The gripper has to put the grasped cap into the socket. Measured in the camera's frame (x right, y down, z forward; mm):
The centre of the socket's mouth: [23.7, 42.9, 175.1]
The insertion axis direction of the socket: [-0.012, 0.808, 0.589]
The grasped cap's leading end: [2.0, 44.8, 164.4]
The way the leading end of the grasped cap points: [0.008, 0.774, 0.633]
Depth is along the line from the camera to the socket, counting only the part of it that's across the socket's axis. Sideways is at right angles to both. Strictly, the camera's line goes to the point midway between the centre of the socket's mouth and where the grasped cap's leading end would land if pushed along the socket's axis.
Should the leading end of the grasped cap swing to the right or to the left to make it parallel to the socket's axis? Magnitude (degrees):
1° left
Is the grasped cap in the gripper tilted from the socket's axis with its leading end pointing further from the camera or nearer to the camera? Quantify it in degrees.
3° further
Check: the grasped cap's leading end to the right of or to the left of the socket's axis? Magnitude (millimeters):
20 mm left
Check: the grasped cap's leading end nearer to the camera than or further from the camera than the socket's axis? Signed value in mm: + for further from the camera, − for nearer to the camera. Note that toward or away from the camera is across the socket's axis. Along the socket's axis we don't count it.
-12
